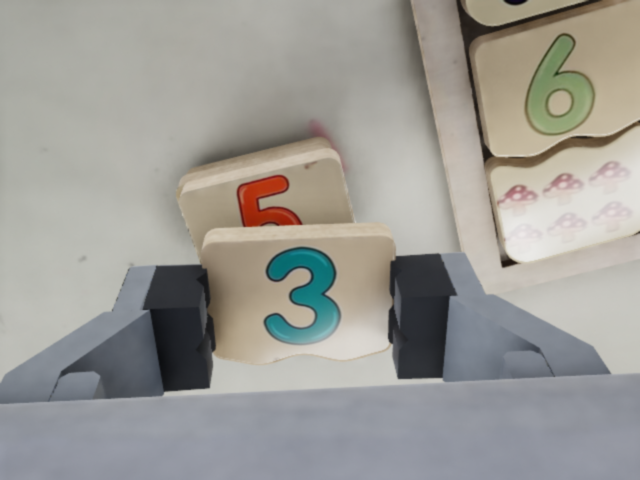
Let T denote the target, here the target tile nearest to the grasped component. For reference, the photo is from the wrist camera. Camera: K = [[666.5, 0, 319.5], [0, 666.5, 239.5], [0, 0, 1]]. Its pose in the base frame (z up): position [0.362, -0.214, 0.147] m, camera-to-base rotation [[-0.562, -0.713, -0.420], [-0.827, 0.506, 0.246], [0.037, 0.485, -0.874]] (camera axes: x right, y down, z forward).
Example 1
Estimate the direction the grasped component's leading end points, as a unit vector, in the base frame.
[-0.01, 0.02, -1.00]
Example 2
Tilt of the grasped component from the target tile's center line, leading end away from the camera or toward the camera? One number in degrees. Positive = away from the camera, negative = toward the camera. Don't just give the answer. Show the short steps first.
If it were straight, the grasped component would be seen about 33° from end-on
It's seen about 32° from end-on
Its back end leans 33 - 32 = 1° toward the camera, so its leading end points away from the camera
So: 1
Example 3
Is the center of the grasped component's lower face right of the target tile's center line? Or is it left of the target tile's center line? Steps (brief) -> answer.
Leading end at [300, 288], target tile at [273, 232]
Gap along the axis ≈ 18.3 mm
Pushed straight on, it lands at [299, 243]
Its miss has a component of 25.6 px right
Scale that way ≈ 4.55 px/mm
Offset = 25.6 / 4.55 = 5.6 mm
So: Right
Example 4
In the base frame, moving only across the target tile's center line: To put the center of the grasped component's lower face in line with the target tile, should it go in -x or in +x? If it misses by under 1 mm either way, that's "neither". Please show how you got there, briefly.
Move right ≈ -5.6 mm, along [-0.59, -0.81, 0.00]
Move away from the camera ≈ -2.5 mm, along [-0.81, 0.59, 0.00]
x: -5.6 × -0.59 + -2.5 × -0.81 = 5.3 mm
So: +x
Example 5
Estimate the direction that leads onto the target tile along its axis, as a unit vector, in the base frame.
[0.00, 0.00, -1.00]
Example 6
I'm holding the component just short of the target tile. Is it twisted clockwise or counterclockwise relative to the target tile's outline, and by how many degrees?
Clockwise, 13 degrees.
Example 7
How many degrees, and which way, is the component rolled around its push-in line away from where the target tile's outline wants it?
13° clockwise.
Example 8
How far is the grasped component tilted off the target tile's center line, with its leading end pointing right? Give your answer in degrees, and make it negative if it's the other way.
-1
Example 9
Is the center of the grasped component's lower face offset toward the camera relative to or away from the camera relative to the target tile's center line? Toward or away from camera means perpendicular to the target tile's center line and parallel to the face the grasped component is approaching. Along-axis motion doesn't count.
Away
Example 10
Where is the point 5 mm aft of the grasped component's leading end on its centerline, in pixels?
[300, 302]
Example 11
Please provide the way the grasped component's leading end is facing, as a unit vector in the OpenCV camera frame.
[-0.05, -0.47, 0.88]
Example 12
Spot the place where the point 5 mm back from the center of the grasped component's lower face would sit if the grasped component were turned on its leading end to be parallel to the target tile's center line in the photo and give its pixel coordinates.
[300, 302]
